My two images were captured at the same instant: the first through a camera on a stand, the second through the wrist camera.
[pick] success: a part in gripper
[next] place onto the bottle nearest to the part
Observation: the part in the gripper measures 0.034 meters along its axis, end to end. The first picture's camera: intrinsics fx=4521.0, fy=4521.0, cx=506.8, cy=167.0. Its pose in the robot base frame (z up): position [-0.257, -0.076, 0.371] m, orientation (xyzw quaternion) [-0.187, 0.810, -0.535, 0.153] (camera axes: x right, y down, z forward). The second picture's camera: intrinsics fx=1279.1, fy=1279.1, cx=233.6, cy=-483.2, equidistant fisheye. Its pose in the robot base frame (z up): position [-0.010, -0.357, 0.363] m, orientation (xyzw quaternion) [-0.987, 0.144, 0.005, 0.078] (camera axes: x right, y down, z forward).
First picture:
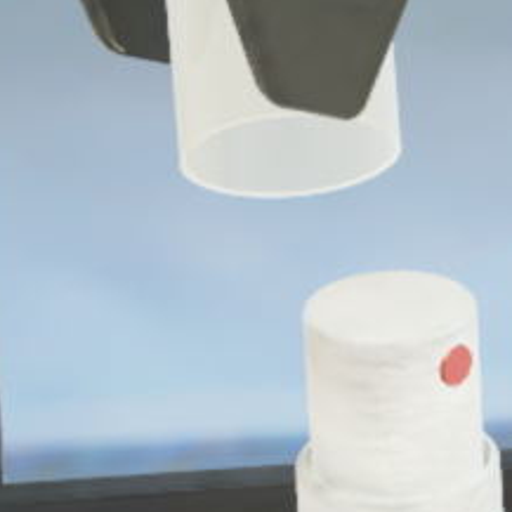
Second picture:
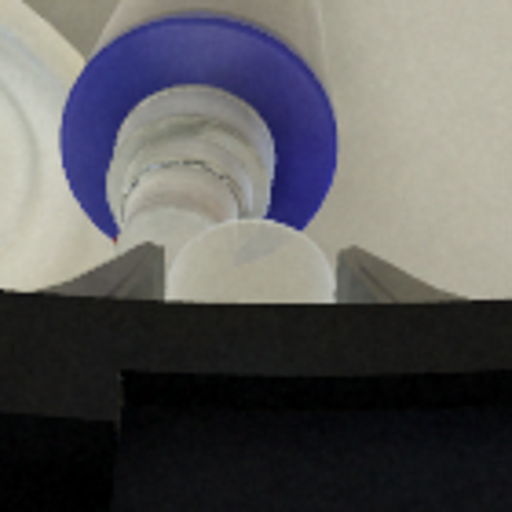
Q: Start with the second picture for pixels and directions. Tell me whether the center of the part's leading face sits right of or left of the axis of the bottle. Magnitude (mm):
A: right, 11.1 mm
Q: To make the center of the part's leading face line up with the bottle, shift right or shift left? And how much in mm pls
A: left, 11.1 mm
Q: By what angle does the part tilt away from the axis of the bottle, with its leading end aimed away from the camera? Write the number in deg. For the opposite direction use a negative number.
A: 0.4
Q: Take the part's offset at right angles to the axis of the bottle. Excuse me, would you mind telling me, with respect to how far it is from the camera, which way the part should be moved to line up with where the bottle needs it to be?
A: Farther from the camera
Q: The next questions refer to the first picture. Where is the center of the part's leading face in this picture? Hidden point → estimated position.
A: [290, 154]
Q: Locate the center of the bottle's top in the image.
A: [389, 302]
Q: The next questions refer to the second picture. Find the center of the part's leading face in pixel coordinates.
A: [250, 291]
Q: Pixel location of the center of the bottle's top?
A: [173, 260]
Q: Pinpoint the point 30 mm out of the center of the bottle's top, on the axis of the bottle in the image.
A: [154, 355]
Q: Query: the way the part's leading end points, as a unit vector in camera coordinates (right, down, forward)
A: [0.02, 0.16, 0.99]
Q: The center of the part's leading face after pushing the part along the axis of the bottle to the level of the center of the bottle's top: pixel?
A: [252, 251]
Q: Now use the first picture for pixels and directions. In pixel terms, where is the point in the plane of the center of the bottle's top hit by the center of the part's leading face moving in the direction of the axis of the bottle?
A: [299, 279]
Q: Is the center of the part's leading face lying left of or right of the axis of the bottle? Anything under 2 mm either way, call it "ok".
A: left
